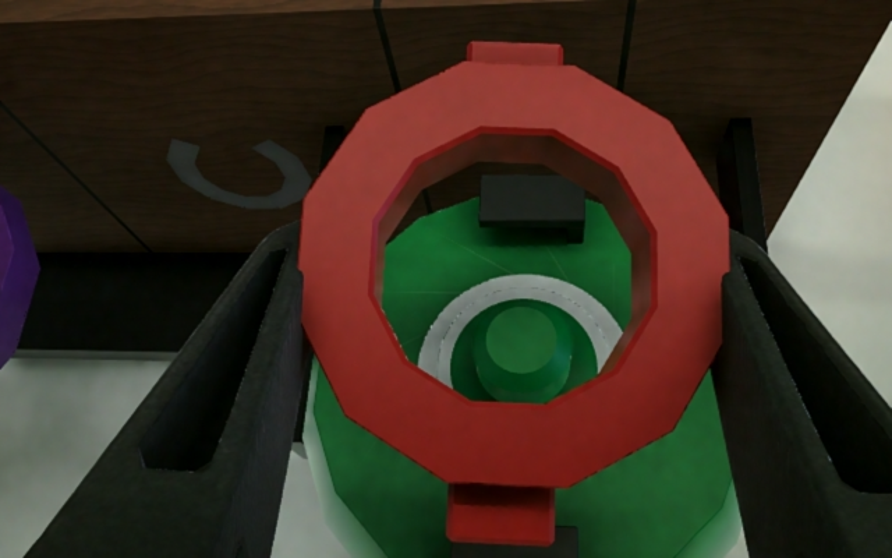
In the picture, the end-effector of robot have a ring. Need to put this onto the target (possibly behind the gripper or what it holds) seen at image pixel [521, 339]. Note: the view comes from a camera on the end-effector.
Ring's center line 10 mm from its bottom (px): [511, 268]
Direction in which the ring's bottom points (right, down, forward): [0.01, 0.19, 0.98]
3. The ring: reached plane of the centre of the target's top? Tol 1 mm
No
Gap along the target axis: 31.4 mm
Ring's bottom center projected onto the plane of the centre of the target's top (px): [513, 346]
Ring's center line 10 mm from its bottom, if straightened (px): [503, 254]
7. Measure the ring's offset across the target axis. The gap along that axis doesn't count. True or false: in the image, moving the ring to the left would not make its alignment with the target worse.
False
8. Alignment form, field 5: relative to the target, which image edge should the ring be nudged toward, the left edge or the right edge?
Right edge
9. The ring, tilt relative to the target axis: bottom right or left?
Left
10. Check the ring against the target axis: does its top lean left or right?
Right
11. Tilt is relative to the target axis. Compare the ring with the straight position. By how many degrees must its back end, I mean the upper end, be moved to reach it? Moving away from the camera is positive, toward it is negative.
+14°
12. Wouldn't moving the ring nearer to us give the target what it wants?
No
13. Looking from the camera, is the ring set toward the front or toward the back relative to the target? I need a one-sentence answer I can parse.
It is set toward the front.
